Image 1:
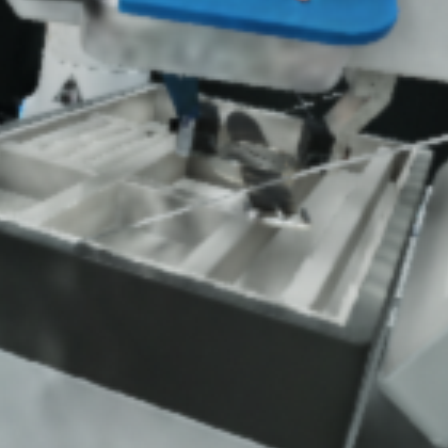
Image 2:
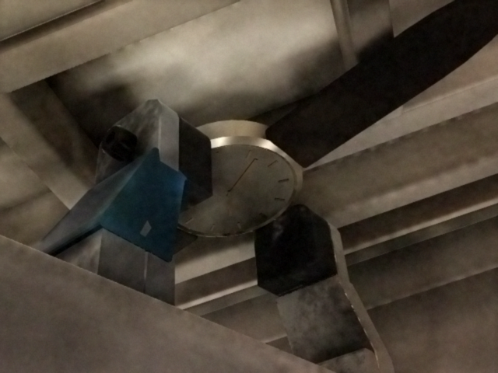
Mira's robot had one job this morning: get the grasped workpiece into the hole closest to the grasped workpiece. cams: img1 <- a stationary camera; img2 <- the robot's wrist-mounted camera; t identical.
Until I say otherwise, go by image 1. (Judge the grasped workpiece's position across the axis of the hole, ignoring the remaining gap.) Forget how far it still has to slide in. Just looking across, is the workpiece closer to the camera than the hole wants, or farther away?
closer
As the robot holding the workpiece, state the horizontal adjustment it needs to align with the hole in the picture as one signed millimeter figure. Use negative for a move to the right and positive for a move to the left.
+15.3 mm
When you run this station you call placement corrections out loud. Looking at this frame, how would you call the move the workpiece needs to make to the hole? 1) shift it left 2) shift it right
1
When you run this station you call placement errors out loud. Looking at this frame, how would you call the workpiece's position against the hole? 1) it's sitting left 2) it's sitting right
2
